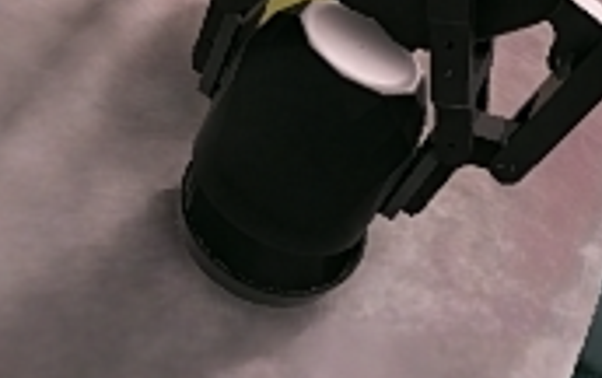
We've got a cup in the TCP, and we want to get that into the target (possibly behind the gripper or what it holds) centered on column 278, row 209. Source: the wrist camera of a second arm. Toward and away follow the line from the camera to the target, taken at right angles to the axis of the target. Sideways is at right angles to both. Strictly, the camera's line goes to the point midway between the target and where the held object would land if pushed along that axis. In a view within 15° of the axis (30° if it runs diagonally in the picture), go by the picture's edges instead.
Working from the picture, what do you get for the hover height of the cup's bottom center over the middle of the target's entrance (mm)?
21.9
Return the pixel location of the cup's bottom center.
(284, 180)
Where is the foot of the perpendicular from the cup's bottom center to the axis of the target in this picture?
(295, 179)
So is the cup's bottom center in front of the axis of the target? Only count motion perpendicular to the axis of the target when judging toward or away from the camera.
yes
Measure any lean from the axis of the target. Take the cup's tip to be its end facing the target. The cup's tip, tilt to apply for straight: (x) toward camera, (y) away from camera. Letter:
y
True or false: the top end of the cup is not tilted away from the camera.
False
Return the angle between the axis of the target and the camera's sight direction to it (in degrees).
39
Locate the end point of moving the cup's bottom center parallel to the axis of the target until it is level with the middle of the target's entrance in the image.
(267, 210)
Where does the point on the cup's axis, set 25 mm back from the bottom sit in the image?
(310, 135)
